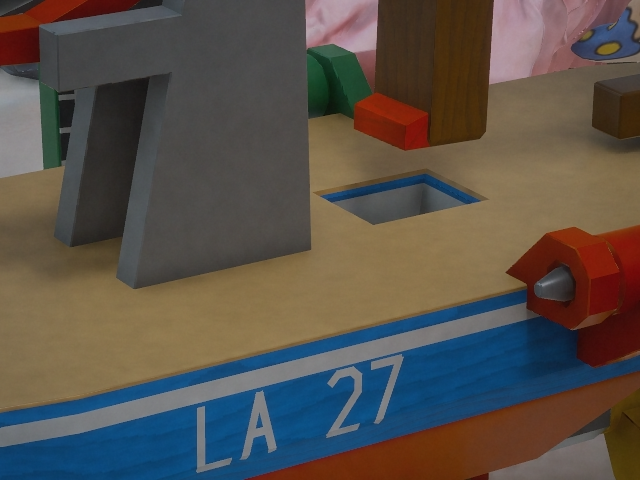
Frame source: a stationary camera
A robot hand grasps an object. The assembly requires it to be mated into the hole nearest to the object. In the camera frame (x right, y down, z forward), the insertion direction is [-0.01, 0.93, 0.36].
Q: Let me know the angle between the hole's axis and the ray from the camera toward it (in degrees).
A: 70.1°

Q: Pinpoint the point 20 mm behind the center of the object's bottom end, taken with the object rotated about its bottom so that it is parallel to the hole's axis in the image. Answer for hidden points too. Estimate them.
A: (420, 49)

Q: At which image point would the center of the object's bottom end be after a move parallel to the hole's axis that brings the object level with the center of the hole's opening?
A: (415, 196)

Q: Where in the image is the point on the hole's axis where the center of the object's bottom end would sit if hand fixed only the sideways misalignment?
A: (402, 133)

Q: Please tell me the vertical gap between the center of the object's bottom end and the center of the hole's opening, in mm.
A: 15 mm

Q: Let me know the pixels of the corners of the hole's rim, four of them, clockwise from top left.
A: (313, 192), (426, 168), (488, 199), (373, 224)

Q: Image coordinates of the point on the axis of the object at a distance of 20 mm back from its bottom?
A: (422, 47)

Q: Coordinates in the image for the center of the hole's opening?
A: (400, 195)

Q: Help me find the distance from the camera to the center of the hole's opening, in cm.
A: 57.1 cm

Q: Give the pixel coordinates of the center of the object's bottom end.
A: (417, 134)

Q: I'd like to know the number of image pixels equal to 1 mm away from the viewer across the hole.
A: 1.5

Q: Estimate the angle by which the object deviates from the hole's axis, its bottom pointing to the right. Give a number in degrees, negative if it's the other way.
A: -1.2

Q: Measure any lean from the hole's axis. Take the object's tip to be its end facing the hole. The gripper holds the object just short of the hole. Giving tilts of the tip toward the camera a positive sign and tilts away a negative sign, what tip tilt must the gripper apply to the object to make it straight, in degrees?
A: -2.8°

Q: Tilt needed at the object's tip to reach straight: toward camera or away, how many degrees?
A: Away, 2.8°

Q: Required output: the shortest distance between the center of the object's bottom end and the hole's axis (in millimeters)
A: 3 mm
